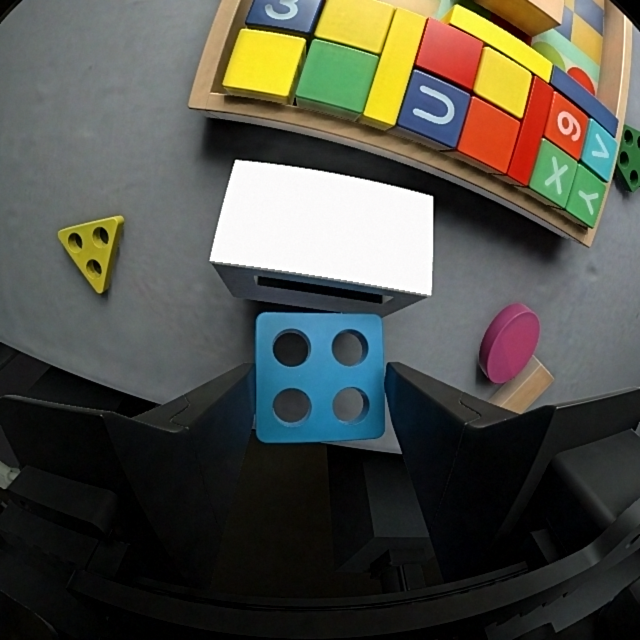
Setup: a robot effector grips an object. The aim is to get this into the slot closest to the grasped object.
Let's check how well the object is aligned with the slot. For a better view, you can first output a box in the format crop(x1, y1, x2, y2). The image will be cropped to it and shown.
crop(180, 200, 460, 480)
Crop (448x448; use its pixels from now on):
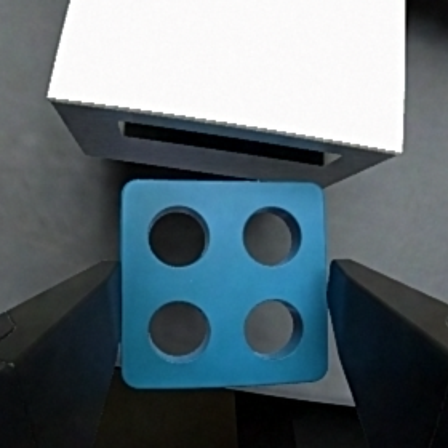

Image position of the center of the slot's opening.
(228, 144)

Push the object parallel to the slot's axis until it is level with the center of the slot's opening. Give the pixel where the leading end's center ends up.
(227, 144)

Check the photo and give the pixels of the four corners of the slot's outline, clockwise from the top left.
(117, 120), (342, 155), (323, 166), (121, 136)

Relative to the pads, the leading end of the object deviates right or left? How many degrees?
0 degrees

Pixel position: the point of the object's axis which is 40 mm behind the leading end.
(224, 365)

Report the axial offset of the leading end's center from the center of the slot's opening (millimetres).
9.1 mm

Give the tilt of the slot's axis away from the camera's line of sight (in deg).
76 degrees

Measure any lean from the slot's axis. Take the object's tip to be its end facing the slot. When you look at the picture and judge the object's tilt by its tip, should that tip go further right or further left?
The tip should go further right.

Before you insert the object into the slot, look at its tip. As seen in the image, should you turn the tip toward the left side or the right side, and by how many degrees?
The right side, 8 degrees

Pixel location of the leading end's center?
(222, 184)

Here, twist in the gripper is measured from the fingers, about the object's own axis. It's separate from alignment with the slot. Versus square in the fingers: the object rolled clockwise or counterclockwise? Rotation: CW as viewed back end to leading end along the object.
Clockwise

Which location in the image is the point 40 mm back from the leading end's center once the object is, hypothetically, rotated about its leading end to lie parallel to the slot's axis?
(200, 363)

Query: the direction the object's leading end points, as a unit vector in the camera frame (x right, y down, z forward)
[-0.01, -0.98, 0.18]
